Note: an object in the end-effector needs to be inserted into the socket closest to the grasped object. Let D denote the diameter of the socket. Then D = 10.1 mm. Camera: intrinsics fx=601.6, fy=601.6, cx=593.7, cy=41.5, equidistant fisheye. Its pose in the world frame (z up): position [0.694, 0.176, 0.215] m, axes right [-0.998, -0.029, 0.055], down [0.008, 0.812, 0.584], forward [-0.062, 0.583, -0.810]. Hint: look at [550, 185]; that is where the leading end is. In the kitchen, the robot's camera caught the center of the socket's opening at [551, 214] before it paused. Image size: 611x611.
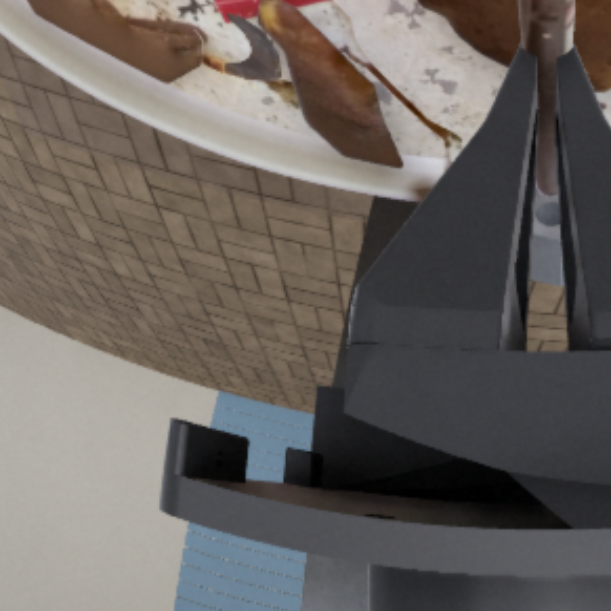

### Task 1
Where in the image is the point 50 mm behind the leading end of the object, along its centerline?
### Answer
[547, 89]
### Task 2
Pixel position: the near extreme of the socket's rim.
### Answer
[551, 226]
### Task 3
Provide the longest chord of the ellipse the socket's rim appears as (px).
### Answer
31 px
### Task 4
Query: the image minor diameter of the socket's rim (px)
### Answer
24 px
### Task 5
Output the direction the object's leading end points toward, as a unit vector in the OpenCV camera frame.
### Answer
[-0.05, 0.65, 0.76]
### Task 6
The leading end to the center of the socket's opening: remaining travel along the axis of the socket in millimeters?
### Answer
13.9 mm
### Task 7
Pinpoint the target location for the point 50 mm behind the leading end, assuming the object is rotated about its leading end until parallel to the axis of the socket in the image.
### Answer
[546, 53]
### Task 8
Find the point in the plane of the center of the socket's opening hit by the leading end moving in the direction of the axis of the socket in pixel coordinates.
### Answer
[551, 213]
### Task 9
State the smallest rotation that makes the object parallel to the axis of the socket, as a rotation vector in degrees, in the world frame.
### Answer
[14, 0, 0]
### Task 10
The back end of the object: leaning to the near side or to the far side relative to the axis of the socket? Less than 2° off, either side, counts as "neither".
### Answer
near side
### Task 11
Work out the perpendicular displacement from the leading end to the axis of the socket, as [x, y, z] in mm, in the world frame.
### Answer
[-0.1, 0.0, 0.3]
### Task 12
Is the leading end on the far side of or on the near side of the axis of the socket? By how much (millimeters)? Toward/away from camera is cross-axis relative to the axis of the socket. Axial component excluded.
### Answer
far side, 0.3 mm
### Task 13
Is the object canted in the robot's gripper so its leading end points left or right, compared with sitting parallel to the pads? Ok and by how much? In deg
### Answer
right, 1°
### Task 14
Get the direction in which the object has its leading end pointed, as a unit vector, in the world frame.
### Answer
[0.01, 0.97, -0.24]
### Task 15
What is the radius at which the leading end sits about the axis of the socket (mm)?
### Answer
0.4 mm
